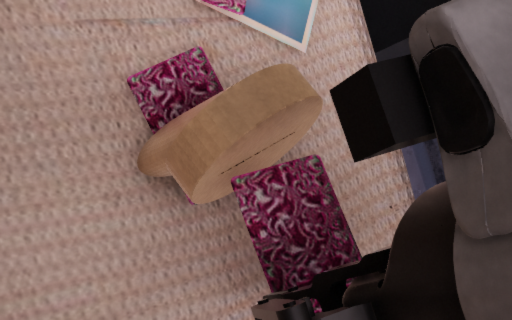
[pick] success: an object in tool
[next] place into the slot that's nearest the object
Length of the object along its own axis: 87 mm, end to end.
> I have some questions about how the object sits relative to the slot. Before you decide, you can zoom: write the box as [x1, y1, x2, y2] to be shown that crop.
[140, 50, 390, 300]
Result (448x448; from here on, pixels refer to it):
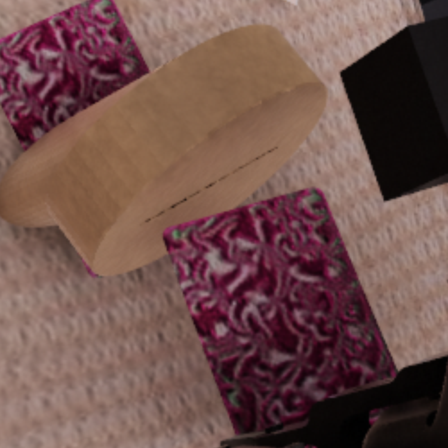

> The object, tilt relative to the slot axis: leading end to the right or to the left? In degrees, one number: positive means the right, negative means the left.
16.2

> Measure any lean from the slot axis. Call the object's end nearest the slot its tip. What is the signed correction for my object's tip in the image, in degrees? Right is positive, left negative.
-16.2°

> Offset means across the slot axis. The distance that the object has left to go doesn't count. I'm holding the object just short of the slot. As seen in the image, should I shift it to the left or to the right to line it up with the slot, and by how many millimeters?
To the left, 3 mm

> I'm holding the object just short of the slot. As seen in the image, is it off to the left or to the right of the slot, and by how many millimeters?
To the right, 3 mm

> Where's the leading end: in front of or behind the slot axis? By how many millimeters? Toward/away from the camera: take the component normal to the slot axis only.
Unclear from this view: probably between 11 mm in front and 2 mm in front. A closer look or another angle would help.

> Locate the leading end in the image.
[242, 206]

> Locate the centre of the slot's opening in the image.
[212, 183]

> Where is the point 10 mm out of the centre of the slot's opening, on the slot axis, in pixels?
[232, 208]

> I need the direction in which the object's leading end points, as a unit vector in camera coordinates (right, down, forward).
[-0.36, -0.91, 0.23]

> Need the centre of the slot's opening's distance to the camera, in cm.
39.4 cm

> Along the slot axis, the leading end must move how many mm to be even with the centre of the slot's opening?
12 mm

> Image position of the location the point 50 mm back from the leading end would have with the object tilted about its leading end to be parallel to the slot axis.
[344, 335]

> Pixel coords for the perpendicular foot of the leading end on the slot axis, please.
[236, 214]

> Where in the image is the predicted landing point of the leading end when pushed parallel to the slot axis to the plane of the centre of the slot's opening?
[217, 176]
